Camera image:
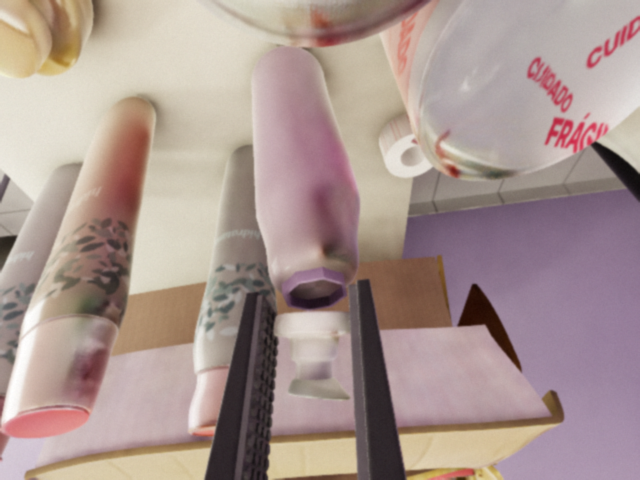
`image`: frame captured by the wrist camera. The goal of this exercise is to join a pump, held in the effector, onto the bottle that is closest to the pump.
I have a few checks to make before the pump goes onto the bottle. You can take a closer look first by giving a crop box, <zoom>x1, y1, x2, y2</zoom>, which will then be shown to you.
<zoom>220, 220, 430, 430</zoom>
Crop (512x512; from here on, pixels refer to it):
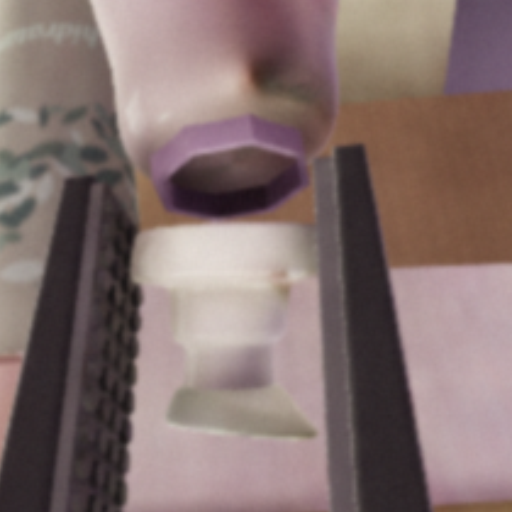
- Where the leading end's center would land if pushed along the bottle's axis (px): (229, 185)
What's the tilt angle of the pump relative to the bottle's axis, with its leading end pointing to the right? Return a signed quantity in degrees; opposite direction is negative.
5
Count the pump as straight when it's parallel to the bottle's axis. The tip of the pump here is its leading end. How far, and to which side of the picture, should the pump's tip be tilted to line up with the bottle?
5° to the left
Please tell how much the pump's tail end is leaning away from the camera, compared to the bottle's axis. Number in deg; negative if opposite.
20
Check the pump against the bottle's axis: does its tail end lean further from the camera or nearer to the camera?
Further
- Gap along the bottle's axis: 8.0 mm
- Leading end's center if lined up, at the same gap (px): (239, 229)
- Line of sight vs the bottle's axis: 61°
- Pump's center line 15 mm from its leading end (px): (237, 329)
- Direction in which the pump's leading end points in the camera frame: [-0.03, -0.96, 0.29]
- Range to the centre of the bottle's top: 15.0 cm
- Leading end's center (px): (234, 229)
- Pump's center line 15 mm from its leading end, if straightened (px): (245, 322)
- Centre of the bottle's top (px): (233, 184)
